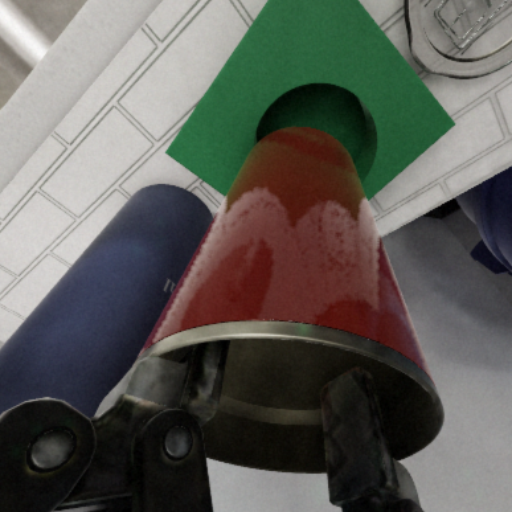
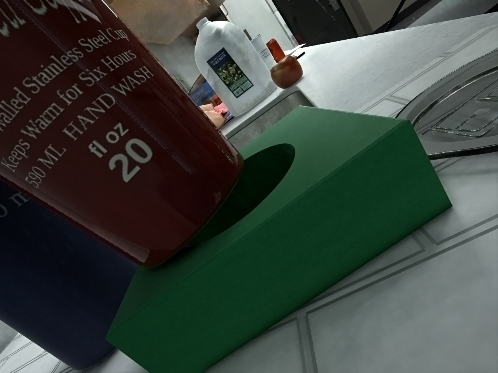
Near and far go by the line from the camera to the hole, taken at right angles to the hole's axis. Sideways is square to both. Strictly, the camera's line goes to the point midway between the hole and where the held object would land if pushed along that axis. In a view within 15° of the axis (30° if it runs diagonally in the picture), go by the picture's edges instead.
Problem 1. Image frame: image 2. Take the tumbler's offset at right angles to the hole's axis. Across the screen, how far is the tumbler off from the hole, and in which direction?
19.8 mm to the left
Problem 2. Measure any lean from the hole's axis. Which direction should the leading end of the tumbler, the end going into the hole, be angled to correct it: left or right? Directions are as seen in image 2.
left
